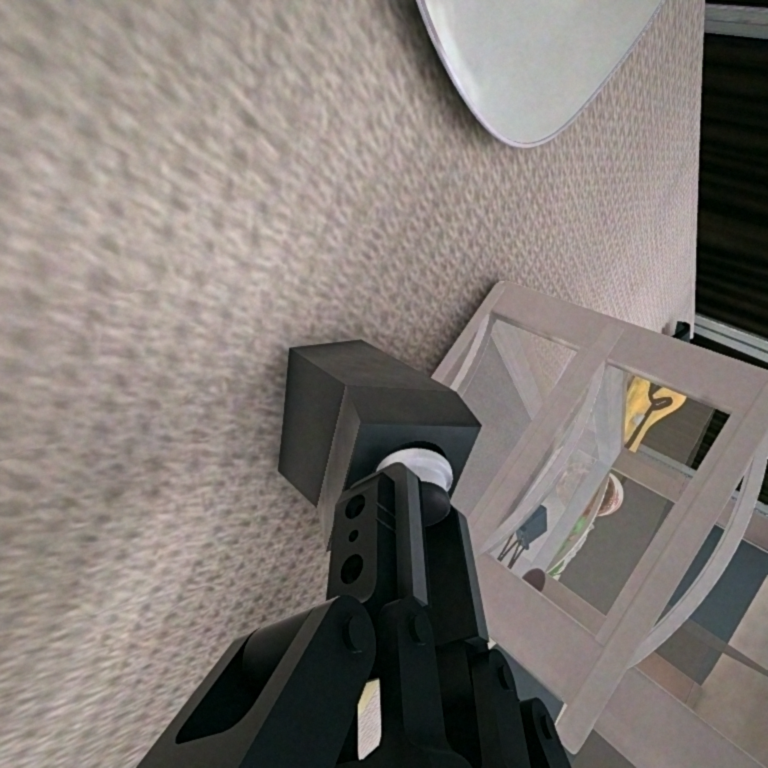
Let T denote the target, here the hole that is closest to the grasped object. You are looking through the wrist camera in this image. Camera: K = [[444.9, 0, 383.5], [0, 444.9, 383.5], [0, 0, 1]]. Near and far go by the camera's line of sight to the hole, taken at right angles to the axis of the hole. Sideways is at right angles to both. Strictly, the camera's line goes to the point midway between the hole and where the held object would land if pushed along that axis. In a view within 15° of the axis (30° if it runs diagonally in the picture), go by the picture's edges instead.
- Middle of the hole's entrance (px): x=409, y=472
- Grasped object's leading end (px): x=413, y=472
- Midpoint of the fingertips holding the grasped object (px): x=407, y=520
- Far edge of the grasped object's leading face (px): x=423, y=493
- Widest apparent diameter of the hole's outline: 81 px
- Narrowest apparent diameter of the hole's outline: 55 px
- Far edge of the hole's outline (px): x=420, y=496
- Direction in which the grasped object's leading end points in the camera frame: [-0.02, -0.64, 0.77]
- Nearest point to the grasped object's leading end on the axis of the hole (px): x=414, y=482
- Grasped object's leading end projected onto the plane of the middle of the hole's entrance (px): x=408, y=462

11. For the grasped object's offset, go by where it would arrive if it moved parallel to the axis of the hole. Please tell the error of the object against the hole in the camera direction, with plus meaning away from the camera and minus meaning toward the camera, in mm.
-4 mm

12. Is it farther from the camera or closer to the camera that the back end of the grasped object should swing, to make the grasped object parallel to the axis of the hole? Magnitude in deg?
Closer, 1 degree

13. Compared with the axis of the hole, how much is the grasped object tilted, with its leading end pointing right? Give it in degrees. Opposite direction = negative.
17

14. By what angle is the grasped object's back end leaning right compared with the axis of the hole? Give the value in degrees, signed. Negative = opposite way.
-17
